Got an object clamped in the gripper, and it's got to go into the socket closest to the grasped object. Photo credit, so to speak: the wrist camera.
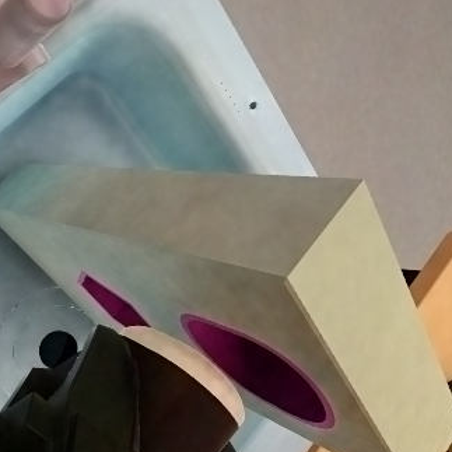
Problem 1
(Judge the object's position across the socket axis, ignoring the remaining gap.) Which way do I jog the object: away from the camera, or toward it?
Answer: away
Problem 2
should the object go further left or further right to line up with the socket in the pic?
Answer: further right
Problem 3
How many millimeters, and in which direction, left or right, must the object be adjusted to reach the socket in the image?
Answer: 14.3 mm, right
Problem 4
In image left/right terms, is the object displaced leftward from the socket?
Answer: Yes
